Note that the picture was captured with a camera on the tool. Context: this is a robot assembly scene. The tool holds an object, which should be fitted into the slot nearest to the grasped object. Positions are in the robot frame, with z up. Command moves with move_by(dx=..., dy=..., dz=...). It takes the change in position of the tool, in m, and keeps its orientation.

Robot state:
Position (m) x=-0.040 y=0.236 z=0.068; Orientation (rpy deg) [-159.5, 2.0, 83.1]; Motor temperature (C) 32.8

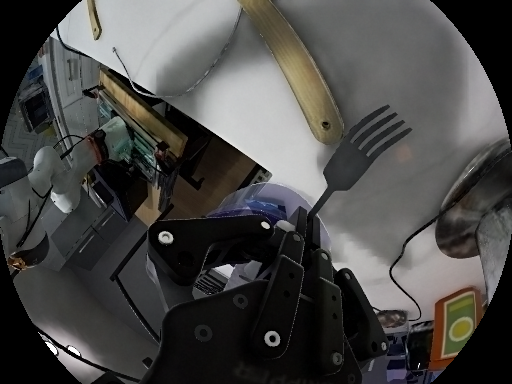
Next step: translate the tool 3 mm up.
move_by(dx=0.000, dy=0.000, dz=0.003)
